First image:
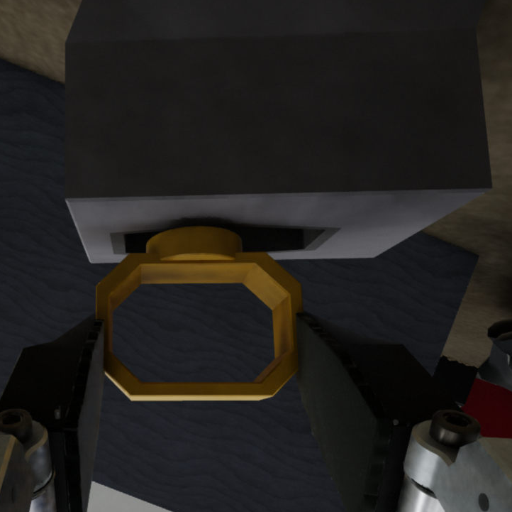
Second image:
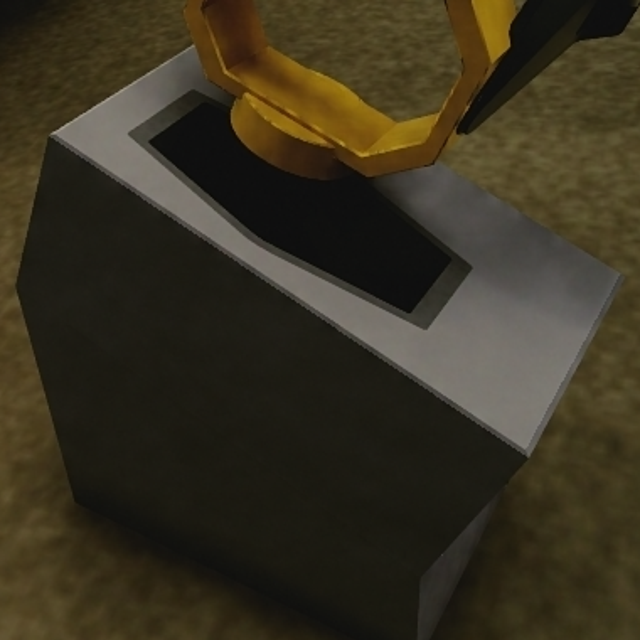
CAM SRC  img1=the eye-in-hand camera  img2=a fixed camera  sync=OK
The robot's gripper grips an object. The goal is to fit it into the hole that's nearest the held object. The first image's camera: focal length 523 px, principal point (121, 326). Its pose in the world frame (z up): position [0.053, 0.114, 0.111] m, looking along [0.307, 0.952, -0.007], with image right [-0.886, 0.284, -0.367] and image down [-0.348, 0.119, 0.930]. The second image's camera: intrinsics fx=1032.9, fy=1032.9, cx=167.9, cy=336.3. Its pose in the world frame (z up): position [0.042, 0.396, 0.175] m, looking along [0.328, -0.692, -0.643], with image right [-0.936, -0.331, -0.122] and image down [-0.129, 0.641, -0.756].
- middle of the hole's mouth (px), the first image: (218, 242)
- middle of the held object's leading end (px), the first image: (193, 243)
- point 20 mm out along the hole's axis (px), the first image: (221, 314)
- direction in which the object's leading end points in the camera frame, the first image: [0.00, -0.98, 0.20]
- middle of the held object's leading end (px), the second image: (295, 137)
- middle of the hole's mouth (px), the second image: (300, 200)
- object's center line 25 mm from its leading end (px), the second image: (354, 7)
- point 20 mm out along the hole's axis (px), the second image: (345, 103)
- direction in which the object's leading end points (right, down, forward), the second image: [-0.29, 0.69, 0.67]
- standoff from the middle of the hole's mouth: 3.2 mm
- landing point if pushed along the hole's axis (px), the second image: (289, 151)
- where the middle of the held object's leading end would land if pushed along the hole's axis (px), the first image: (193, 231)
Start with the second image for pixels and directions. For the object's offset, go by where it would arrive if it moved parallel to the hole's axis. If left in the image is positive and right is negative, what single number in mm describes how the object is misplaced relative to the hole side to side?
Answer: +5.2 mm
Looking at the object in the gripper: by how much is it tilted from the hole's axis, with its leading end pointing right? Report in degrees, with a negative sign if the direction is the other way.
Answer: 0
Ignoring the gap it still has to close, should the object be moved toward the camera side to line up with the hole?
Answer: Yes
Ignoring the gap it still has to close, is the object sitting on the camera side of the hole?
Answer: No
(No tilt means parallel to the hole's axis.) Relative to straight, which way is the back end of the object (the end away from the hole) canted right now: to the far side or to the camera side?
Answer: Far side
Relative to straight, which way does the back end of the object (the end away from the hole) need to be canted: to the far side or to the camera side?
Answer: Camera side
